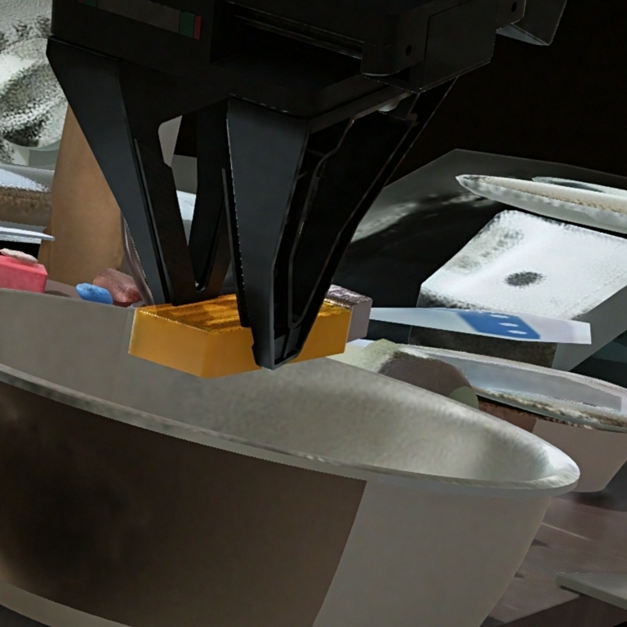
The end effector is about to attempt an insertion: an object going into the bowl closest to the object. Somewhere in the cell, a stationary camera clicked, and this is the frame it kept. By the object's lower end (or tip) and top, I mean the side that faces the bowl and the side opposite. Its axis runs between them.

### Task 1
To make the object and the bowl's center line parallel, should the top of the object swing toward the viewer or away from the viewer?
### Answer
Away

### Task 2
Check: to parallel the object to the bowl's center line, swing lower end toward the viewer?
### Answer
Yes

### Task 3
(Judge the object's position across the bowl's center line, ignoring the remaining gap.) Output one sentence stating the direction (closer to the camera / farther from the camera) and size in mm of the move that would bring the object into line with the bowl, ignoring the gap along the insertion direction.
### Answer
Move it 15.4 mm closer to the camera.
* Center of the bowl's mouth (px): (233, 381)
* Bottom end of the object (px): (262, 348)
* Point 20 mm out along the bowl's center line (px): (252, 300)
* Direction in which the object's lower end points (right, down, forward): [-0.17, 0.96, 0.20]
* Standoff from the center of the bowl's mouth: 7.4 mm
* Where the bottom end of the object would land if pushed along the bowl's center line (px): (255, 377)
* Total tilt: 6°
